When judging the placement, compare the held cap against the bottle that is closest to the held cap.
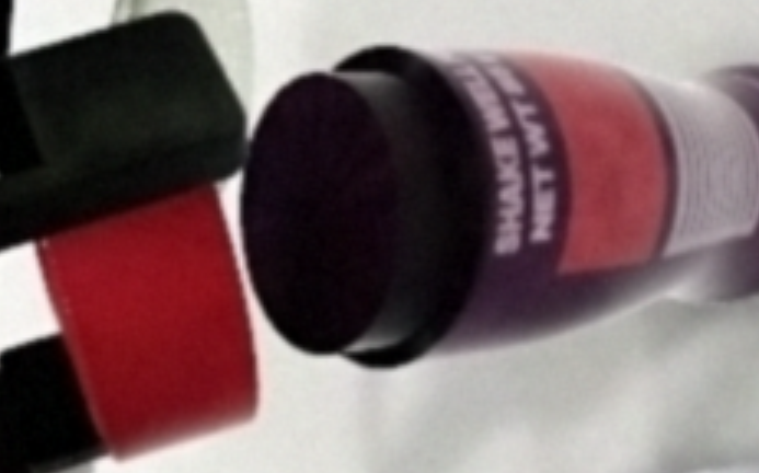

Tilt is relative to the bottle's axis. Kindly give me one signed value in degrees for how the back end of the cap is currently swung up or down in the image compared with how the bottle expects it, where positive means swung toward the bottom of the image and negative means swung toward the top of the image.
+11°

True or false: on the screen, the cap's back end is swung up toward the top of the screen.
False

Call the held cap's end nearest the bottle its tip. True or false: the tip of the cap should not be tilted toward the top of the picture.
True

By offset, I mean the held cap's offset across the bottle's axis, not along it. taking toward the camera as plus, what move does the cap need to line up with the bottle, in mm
-5.8 mm

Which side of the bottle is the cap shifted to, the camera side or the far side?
The camera side, 5.8 mm.

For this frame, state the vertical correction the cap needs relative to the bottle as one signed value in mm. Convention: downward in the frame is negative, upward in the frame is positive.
+3.1 mm

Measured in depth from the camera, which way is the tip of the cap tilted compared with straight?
Toward the camera

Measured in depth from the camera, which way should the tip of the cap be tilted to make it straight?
Away from the camera

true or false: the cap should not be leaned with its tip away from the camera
false
